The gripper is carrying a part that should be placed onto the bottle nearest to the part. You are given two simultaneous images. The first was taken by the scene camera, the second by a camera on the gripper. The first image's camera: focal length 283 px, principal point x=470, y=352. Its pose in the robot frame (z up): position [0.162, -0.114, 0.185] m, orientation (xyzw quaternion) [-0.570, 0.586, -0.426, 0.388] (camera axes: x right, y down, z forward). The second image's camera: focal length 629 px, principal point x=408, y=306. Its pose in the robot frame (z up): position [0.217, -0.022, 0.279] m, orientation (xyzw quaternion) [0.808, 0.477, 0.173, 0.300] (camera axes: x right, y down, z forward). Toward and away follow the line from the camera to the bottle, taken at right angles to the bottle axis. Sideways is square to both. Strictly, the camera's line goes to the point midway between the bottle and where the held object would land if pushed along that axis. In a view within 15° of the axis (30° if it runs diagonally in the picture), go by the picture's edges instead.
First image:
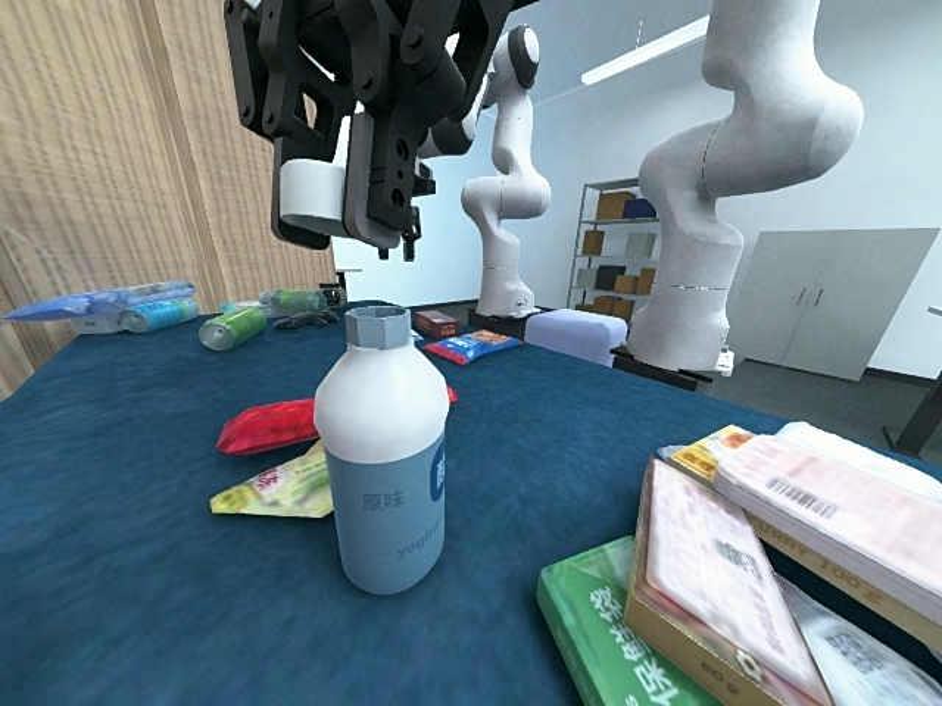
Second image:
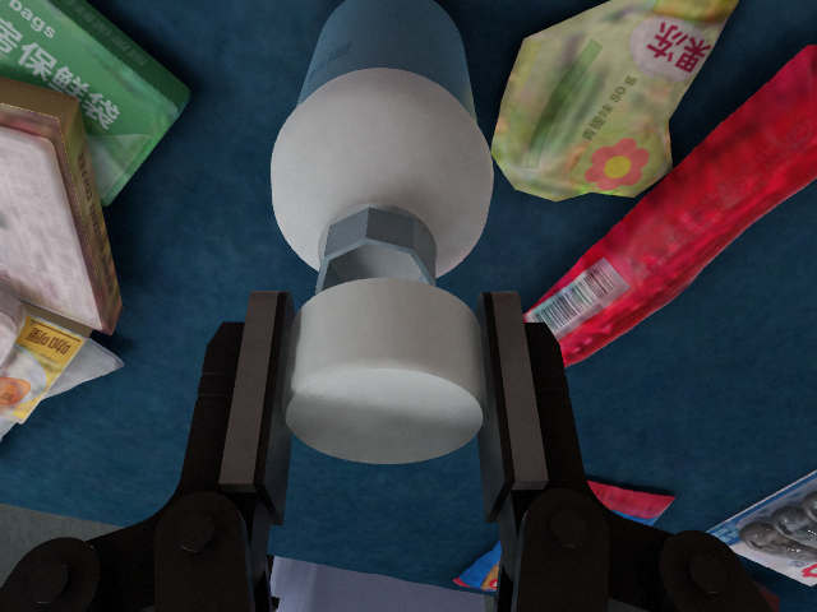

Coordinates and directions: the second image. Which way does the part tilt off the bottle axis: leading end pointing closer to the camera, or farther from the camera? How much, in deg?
closer, 10.6°
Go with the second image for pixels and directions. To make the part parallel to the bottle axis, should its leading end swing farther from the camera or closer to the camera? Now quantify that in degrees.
farther, 10.6°
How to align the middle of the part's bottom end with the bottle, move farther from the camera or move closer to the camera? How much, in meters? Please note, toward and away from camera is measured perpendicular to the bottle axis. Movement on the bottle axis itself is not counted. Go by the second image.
farther, 0.0163 m
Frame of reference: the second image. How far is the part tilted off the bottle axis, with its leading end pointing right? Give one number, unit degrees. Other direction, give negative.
-1.3
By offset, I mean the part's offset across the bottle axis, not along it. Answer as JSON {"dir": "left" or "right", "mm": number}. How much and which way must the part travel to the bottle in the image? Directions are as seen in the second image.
{"dir": "left", "mm": 3.2}
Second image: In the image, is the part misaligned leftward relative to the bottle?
No
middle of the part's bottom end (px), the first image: x=334, y=229
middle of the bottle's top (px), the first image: x=378, y=311
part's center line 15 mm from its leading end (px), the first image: x=335, y=188
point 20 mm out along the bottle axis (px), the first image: x=375, y=268
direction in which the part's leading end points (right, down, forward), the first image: [-0.10, 0.98, 0.17]
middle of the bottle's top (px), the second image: x=374, y=288
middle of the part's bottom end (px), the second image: x=386, y=339
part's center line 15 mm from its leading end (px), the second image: x=384, y=409
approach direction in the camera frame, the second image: [0.01, -0.65, 0.76]
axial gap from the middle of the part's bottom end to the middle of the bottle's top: 0.0355 m
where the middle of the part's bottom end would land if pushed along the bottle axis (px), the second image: x=391, y=235
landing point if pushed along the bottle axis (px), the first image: x=345, y=316
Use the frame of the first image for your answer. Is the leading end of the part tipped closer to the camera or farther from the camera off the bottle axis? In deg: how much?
closer, 7.7°
